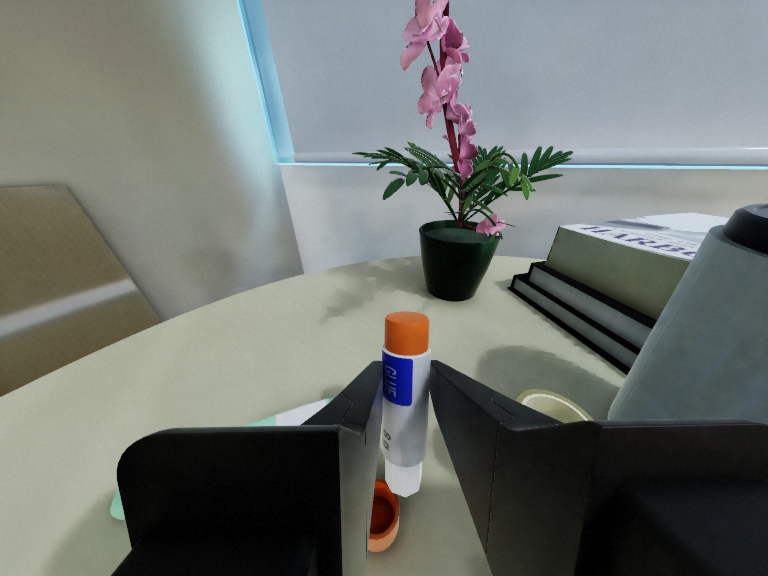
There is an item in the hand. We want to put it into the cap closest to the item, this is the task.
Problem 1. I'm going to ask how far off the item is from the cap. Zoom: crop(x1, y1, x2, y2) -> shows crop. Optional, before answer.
crop(320, 326, 570, 576)
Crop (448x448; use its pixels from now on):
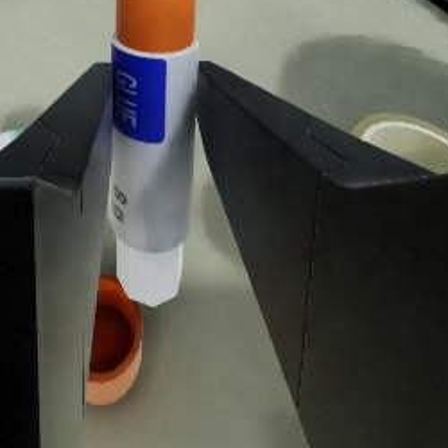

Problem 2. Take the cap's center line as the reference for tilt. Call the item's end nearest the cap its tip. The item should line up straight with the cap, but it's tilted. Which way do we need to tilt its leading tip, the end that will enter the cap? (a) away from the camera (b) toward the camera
a

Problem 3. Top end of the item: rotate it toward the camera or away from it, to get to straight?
Toward

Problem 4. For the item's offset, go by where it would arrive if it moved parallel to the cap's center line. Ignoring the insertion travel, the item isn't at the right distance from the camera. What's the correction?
Bring it closer to the camera.

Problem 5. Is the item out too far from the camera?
Yes

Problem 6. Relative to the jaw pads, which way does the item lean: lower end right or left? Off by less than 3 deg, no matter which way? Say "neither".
neither
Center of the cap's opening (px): [100, 322]
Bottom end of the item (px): [149, 273]
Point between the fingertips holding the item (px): [146, 82]
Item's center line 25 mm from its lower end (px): [151, 187]
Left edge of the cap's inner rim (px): [64, 321]
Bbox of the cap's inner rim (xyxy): [64, 279, 136, 373]
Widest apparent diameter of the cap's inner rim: 95 px
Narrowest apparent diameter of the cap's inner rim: 72 px
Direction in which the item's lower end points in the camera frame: [-0.01, 0.99, 0.16]
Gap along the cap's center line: 7.9 mm
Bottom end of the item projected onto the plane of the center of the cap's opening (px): [148, 286]
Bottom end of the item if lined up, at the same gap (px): [99, 310]
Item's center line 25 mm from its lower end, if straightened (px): [152, 224]
